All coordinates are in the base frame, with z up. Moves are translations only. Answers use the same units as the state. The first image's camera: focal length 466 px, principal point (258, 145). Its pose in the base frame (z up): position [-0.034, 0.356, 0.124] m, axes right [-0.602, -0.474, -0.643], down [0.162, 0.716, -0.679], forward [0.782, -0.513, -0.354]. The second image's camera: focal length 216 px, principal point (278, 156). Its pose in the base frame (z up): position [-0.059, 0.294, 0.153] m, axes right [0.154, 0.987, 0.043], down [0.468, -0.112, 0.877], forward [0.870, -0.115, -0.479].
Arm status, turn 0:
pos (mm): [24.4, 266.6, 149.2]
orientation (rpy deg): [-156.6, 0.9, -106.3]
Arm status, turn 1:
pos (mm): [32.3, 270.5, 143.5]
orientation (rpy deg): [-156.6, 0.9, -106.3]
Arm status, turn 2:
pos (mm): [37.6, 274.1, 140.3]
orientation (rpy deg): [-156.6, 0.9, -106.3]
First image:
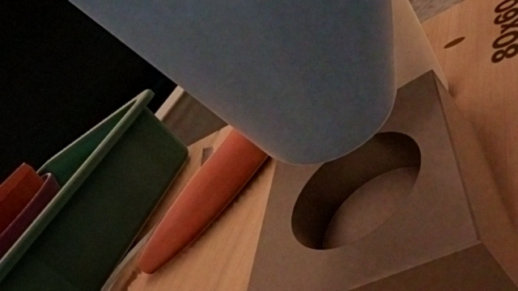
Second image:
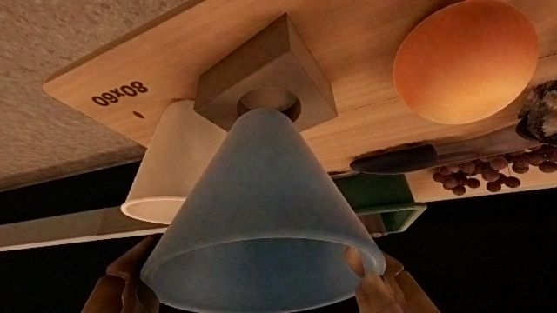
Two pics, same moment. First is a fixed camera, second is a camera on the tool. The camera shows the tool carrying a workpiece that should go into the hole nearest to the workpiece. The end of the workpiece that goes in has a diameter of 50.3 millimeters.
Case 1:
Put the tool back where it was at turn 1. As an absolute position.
[32.3, 270.5, 143.5]

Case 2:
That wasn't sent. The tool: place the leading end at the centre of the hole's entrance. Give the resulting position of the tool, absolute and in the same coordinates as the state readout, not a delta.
[49.7, 275.9, 110.4]
